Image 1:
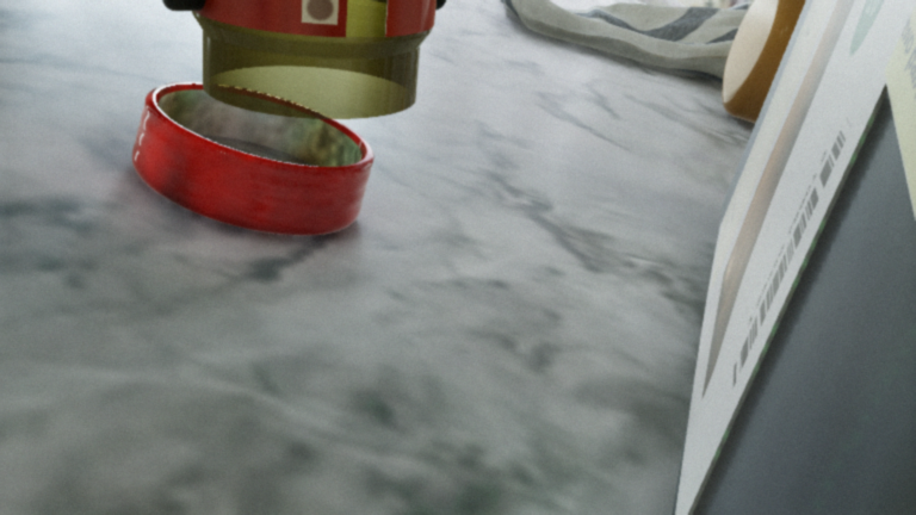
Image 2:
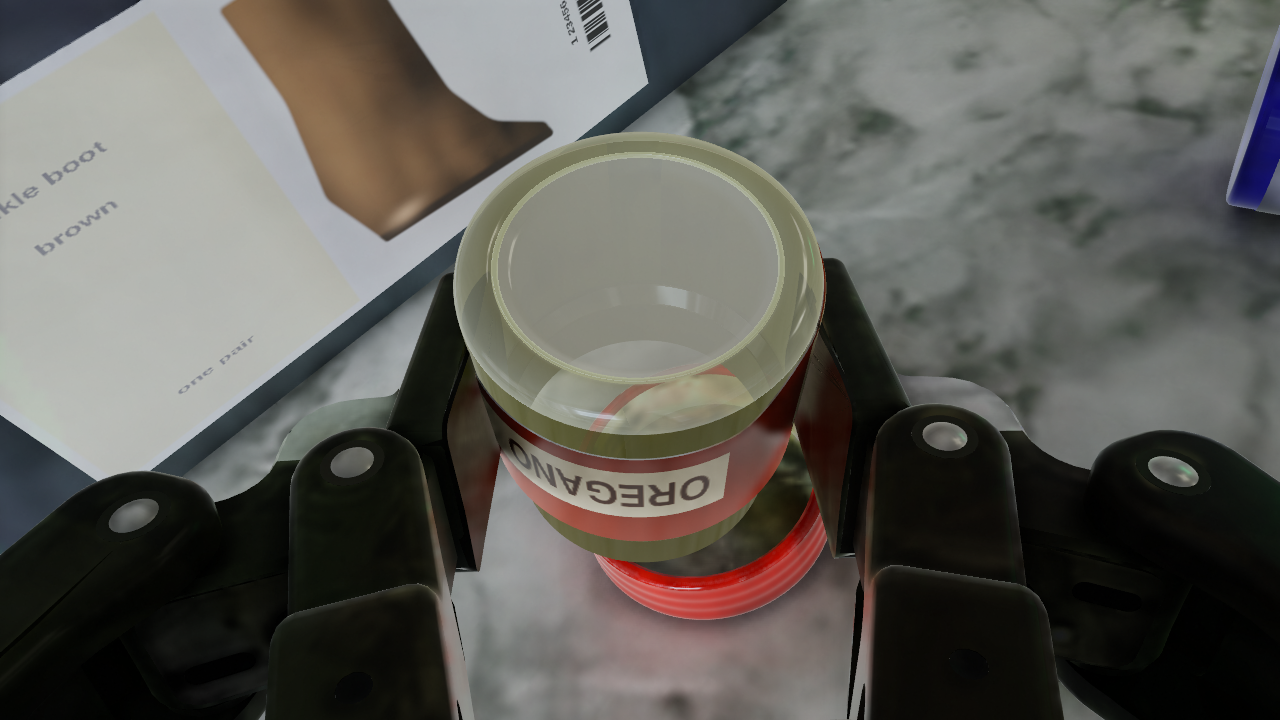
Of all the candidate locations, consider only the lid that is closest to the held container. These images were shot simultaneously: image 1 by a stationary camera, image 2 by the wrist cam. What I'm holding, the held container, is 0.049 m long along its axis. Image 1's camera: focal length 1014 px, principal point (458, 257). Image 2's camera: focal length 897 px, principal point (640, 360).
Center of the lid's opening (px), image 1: (264, 123)
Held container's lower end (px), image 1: (311, 90)
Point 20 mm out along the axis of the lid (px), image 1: (290, 21)
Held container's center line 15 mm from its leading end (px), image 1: (314, 11)
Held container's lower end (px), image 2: (643, 443)
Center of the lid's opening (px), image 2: (696, 464)
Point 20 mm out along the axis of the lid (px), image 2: (675, 397)
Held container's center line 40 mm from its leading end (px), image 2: (637, 298)
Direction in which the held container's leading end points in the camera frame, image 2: [0.02, 0.53, 0.85]
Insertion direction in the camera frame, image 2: [0.21, 0.60, 0.77]
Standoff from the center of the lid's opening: 7.8 mm
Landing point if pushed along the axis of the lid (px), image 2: (653, 467)
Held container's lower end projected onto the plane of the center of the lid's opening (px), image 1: (300, 129)
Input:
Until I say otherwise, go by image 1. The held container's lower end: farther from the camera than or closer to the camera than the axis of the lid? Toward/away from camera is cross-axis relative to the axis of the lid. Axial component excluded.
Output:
Farther
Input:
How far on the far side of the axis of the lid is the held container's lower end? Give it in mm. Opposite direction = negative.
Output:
2.8
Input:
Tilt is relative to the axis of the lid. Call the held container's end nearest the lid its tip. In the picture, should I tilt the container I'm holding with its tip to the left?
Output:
Yes
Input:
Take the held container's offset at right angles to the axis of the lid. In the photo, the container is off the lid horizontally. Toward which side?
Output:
The right side
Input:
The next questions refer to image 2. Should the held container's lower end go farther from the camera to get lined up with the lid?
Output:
No
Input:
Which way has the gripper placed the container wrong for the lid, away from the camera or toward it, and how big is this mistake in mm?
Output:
Away from the camera, 2.4 mm.
